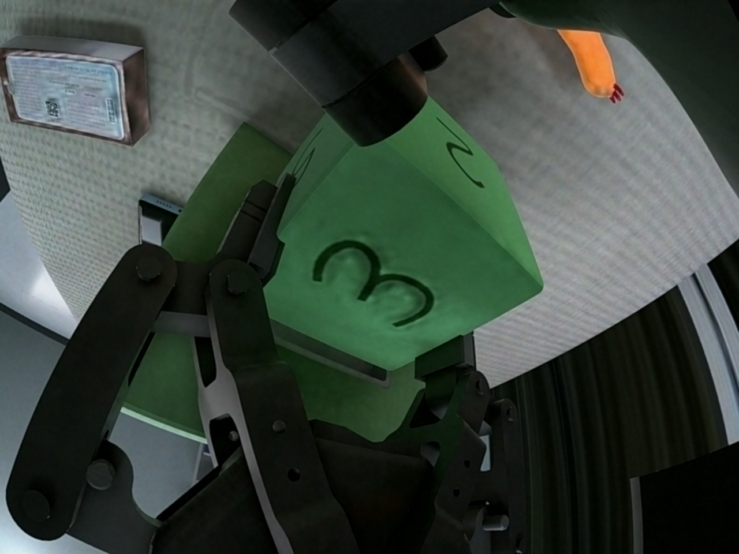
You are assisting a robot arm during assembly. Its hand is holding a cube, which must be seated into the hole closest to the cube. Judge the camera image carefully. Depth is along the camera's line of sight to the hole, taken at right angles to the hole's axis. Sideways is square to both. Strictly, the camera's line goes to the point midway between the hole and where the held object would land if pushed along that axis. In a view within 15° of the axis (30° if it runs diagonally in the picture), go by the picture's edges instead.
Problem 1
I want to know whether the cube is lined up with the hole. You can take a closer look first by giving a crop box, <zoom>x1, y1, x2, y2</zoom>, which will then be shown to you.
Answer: <zoom>80, 80, 520, 520</zoom>
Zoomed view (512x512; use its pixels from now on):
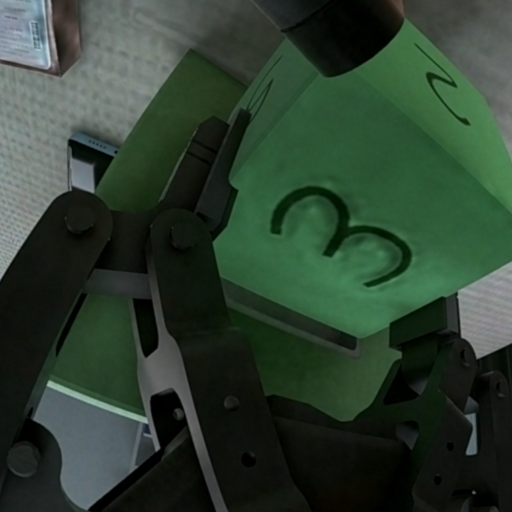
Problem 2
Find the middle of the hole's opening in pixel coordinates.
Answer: (294, 239)
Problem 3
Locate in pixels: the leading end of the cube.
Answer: (290, 222)
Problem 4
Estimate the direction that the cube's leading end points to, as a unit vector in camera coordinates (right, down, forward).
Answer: [-0.66, 0.46, 0.60]
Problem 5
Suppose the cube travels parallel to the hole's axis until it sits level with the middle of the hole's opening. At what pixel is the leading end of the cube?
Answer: (271, 235)
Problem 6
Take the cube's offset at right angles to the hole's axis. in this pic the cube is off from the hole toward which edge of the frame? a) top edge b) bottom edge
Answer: a
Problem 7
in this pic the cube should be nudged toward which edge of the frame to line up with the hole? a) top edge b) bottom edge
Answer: b
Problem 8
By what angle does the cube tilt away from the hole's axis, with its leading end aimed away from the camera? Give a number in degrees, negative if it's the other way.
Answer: -1
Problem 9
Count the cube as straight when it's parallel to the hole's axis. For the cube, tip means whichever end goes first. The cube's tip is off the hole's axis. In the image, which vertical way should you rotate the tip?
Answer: Up
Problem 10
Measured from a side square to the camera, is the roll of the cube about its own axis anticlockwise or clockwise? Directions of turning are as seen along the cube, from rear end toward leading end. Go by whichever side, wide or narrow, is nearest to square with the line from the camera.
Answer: Anticlockwise
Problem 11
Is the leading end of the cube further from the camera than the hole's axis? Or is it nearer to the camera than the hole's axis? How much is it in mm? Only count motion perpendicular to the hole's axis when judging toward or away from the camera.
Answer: Nearer, 8.7 mm
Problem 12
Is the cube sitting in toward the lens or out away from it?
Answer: in
